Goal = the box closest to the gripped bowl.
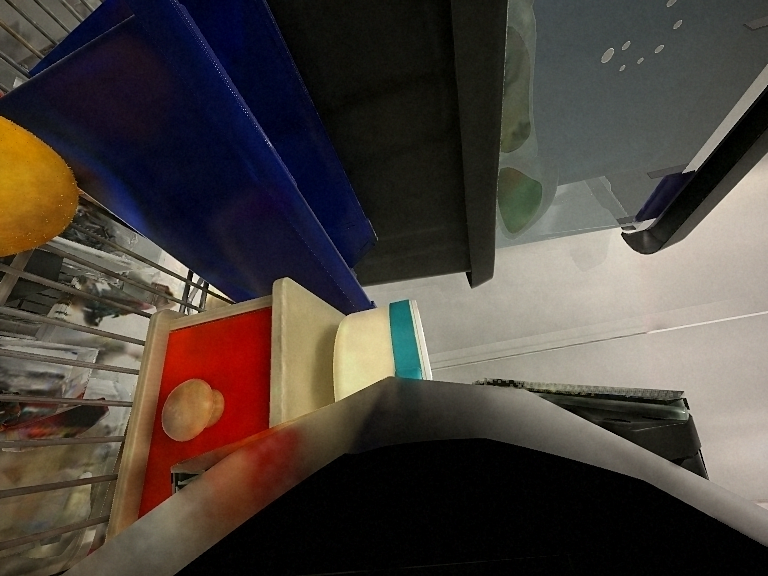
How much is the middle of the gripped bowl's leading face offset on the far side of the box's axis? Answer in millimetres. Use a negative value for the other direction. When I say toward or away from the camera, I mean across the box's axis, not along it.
-0.6

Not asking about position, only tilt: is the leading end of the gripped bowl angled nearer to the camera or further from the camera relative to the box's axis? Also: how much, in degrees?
Nearer, 8 degrees

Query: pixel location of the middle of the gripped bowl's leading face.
[353, 390]

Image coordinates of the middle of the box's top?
[338, 395]

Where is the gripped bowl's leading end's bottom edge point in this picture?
[362, 472]

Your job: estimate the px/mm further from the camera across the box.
0.5

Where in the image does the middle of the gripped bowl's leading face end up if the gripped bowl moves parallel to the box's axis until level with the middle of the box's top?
[338, 393]

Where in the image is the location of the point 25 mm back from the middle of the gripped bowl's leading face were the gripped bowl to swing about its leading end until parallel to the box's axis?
[384, 385]
